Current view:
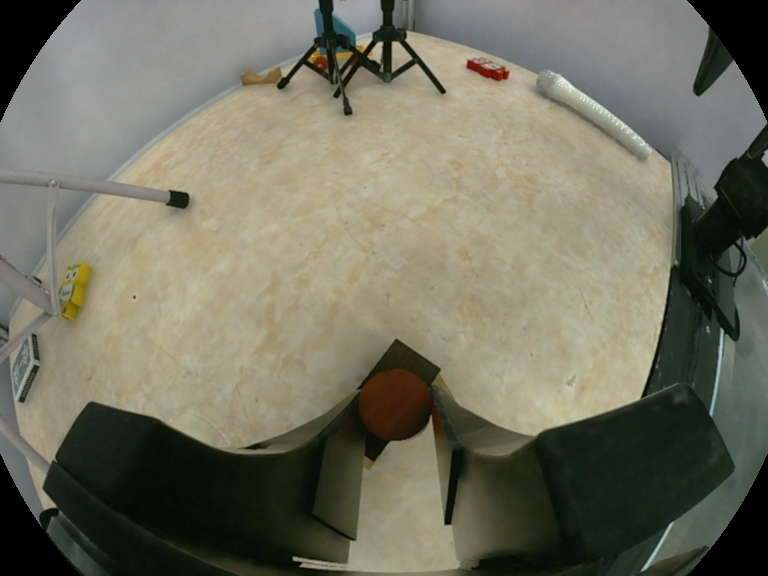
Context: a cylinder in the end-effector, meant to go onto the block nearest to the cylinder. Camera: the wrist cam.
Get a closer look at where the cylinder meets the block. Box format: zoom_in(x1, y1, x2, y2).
zoom_in(230, 316, 490, 576)
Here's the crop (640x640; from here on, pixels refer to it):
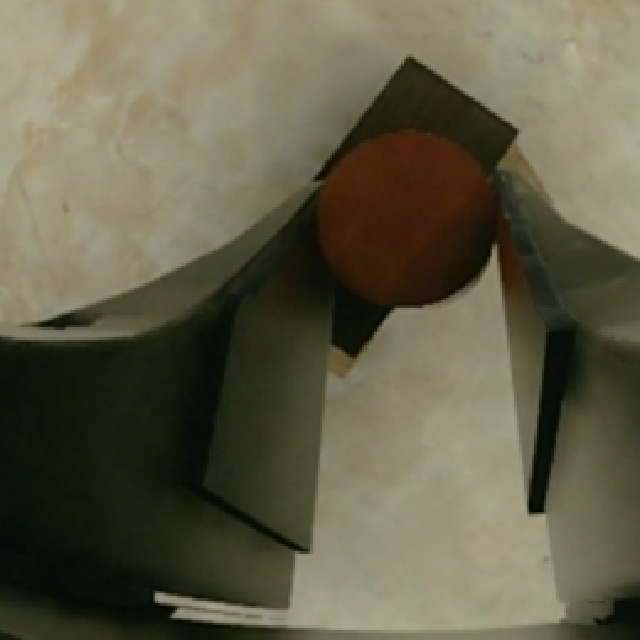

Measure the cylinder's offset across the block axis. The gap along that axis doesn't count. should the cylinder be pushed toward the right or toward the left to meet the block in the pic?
toward the left

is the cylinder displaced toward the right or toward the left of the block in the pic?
toward the right

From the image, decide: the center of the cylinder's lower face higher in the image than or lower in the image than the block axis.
lower

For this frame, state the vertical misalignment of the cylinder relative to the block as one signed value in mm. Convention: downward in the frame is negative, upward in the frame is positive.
-7 mm

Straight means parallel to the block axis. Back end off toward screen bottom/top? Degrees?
Toward screen top, 6°

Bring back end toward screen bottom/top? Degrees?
Toward screen bottom, 6°

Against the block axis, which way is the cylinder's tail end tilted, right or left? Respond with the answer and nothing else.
left

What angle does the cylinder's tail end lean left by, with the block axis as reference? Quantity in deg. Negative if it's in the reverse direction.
7

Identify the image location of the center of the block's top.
(382, 205)

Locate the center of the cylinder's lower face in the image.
(419, 237)

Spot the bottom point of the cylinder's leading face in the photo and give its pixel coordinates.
(419, 310)

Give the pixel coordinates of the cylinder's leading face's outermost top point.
(419, 167)

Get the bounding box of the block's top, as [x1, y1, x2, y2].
[236, 52, 523, 361]

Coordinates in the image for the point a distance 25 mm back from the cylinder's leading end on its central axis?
(407, 221)

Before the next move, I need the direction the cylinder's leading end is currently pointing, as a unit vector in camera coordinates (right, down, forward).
[0.13, 0.52, 0.85]

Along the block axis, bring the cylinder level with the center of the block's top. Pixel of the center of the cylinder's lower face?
(418, 238)
